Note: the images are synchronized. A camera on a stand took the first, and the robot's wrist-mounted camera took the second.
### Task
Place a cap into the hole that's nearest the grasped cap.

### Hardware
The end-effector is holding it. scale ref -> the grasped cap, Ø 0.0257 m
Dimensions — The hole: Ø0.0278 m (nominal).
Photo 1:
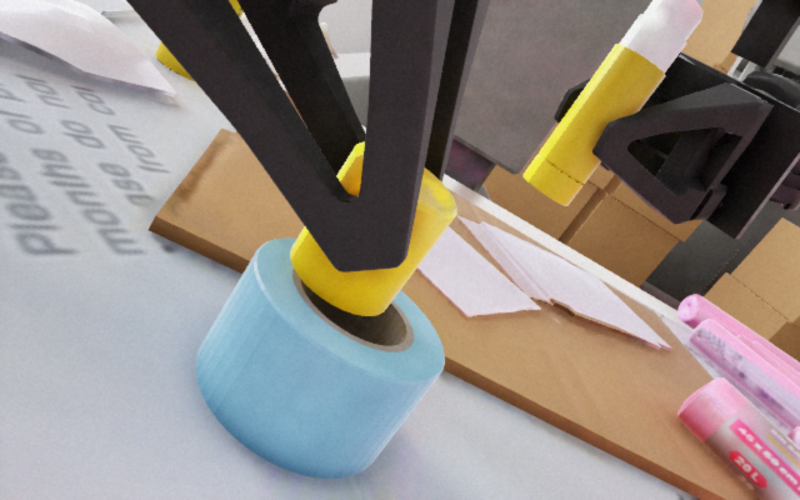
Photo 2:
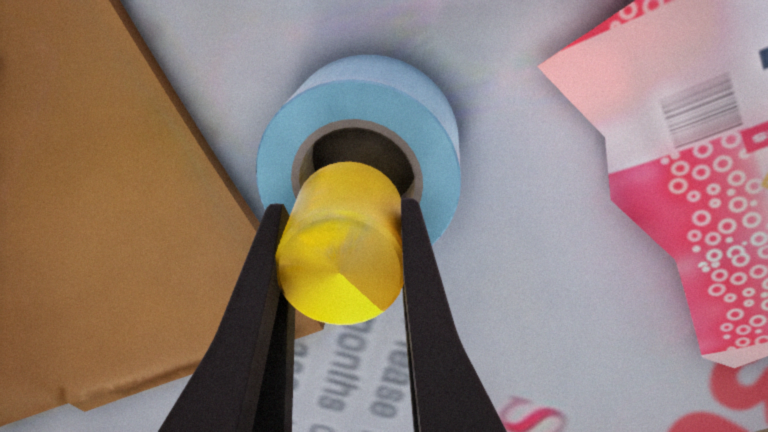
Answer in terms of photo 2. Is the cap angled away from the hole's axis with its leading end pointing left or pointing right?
left
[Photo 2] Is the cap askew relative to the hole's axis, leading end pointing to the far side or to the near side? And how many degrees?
4 degrees to the far side
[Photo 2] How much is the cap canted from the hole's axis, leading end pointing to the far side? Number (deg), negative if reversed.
4
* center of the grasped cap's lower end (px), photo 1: (340, 275)
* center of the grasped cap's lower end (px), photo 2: (349, 212)
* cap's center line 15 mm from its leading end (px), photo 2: (344, 240)
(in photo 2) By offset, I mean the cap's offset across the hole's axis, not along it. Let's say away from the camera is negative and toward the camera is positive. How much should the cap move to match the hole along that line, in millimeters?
+6.7 mm
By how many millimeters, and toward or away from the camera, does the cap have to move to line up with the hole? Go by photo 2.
6.7 mm toward the camera.
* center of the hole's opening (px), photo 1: (355, 303)
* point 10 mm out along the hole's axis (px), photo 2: (350, 201)
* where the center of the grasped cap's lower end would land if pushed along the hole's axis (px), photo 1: (335, 284)
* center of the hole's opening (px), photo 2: (356, 183)
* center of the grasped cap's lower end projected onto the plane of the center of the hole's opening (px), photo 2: (350, 207)
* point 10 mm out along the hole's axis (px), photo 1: (378, 269)
